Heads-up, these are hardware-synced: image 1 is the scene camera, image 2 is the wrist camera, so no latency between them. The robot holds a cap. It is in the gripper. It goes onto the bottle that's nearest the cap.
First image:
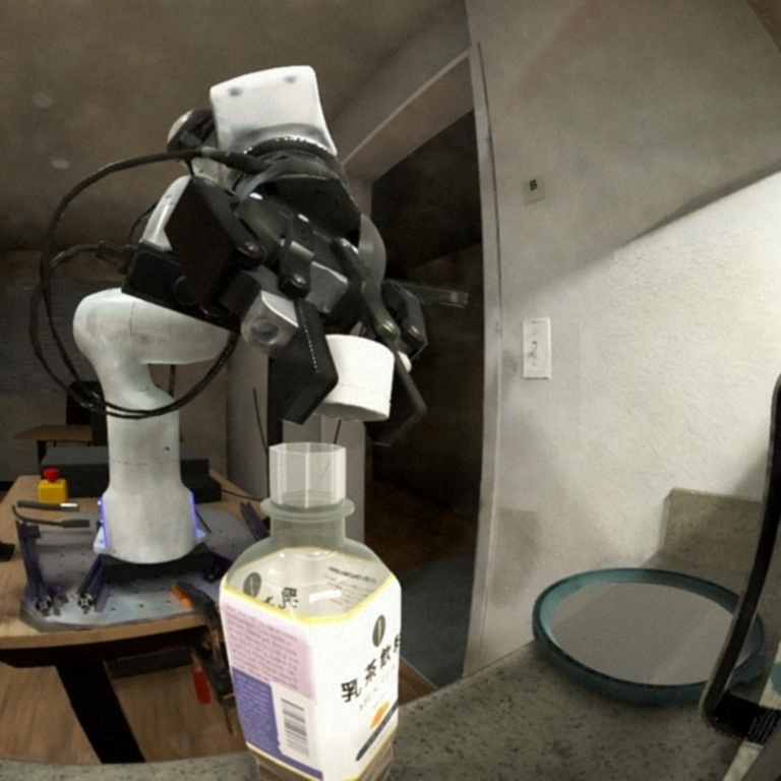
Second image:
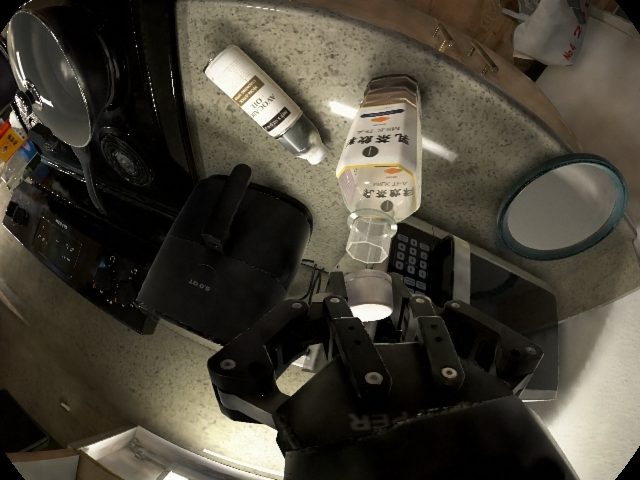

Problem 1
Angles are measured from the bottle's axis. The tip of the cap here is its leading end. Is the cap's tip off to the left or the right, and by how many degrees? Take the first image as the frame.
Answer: The left, 9°

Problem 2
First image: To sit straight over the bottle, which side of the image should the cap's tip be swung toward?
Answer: Right

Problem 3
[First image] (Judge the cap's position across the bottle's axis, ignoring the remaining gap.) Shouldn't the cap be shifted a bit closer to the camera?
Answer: No

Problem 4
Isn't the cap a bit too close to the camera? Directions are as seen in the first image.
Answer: Yes

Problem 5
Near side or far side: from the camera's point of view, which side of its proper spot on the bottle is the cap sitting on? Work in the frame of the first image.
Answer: Near side

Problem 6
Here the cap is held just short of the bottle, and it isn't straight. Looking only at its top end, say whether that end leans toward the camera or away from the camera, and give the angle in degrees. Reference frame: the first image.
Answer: Away from the camera, 11°

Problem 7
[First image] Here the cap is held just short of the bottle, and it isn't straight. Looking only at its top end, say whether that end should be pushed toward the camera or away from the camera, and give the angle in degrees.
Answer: Toward the camera, 11°

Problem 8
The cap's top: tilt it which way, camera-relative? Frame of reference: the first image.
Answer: Toward the camera.

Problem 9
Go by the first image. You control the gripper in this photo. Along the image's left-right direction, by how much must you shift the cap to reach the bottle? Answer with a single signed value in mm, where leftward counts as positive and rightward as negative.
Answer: +10.8 mm

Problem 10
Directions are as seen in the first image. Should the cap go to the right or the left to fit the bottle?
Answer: It should go to the left.
